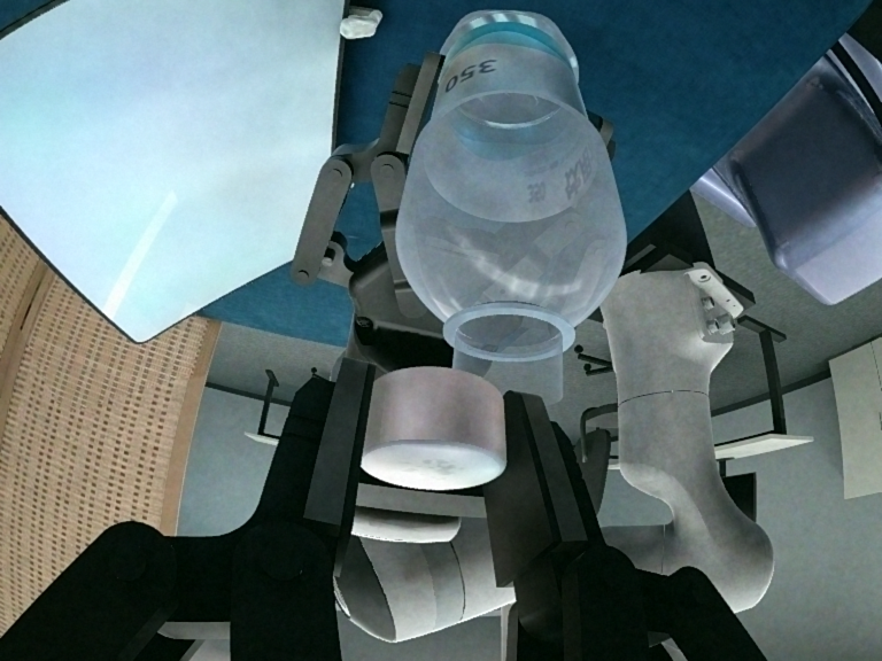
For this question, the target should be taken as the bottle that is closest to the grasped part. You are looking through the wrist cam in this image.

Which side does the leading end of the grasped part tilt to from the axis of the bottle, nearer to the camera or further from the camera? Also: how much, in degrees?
16° further
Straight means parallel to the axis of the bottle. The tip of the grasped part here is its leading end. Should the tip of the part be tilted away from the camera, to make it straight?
No
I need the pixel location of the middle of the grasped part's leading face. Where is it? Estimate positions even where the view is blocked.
x=434, y=405
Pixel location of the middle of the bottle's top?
x=508, y=339
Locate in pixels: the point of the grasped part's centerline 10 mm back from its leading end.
x=431, y=447
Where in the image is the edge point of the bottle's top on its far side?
x=502, y=361
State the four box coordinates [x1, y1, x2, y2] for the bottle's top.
[443, 307, 575, 362]
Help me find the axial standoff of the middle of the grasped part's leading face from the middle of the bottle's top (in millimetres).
17
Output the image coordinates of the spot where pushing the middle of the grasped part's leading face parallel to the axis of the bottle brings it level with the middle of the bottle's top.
x=442, y=333
